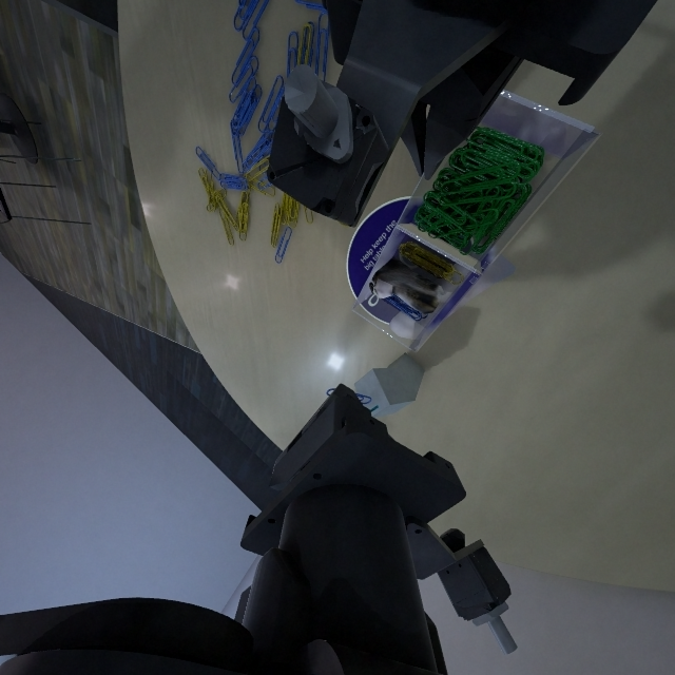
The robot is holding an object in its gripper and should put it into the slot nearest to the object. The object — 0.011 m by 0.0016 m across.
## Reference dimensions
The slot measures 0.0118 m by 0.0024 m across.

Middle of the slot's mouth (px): [374, 408]
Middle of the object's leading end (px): [370, 401]
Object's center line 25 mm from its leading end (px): [350, 396]
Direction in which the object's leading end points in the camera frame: [0.77, 0.33, 0.55]
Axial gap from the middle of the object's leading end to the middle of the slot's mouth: 3.1 mm
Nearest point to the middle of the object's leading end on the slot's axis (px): [371, 409]
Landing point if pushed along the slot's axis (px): [372, 401]
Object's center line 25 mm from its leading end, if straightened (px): [350, 404]
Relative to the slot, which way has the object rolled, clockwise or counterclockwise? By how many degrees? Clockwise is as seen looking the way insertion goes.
Can't tell exactly from this view: somewhere between 17° clockwise and 12° counterclockwise. A closer look or another angle would help.
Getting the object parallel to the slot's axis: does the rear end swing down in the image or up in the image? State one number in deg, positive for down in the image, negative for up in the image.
16
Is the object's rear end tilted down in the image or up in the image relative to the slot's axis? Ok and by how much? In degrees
16° up
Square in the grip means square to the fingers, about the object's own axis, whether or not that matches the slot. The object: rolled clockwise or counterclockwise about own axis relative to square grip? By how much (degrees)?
Unclear from this view: probably between 10° clockwise and 19° counterclockwise. I'd look again from closer, or from another side.
